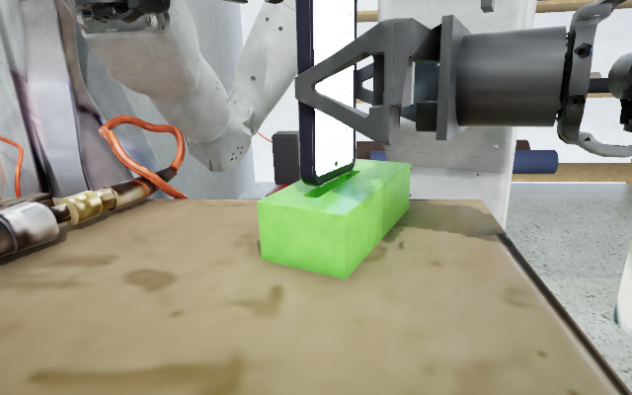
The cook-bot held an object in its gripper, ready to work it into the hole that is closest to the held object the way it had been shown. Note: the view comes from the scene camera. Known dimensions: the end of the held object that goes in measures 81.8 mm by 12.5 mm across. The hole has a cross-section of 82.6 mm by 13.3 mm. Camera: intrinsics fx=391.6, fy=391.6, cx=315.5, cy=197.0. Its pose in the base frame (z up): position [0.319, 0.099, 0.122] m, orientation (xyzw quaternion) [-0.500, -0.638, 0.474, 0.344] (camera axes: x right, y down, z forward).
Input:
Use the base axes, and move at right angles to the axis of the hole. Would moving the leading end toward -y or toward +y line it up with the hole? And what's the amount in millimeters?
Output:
3.0 mm +y
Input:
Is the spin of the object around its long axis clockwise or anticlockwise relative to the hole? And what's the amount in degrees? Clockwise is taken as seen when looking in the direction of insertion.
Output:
1° anticlockwise
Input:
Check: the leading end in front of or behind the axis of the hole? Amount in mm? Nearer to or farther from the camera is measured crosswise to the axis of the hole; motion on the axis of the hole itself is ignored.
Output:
Can't tell exactly from this view: somewhere between 9.0 mm in front and 3.0 mm behind. I'd look again from closer, or from another side.
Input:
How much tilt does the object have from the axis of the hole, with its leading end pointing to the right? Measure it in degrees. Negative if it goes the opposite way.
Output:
-1
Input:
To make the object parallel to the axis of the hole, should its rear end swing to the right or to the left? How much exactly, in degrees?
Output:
1° left
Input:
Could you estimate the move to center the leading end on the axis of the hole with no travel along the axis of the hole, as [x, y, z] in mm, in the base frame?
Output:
[0.6, 3.0, 0.0]
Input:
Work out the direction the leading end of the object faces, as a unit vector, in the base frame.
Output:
[0.06, 0.00, -1.00]
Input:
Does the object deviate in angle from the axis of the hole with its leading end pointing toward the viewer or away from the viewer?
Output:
toward
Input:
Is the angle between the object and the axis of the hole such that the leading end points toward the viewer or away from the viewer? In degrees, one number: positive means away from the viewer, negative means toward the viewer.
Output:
-3
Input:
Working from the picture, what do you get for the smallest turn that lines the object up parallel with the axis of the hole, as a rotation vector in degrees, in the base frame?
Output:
[0, 3, 0]
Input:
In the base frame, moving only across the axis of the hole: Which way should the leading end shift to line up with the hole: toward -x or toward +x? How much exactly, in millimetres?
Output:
Unclear from this view: somewhere between 8.0 mm -x and 2.0 mm +x. A closer look or another angle would help.
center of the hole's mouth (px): (334, 182)
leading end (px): (330, 178)
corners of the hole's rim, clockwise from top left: (301, 196), (347, 169), (361, 171), (317, 198)
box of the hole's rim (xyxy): [301, 169, 361, 198]
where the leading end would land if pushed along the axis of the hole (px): (330, 181)
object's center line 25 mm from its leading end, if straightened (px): (330, 148)
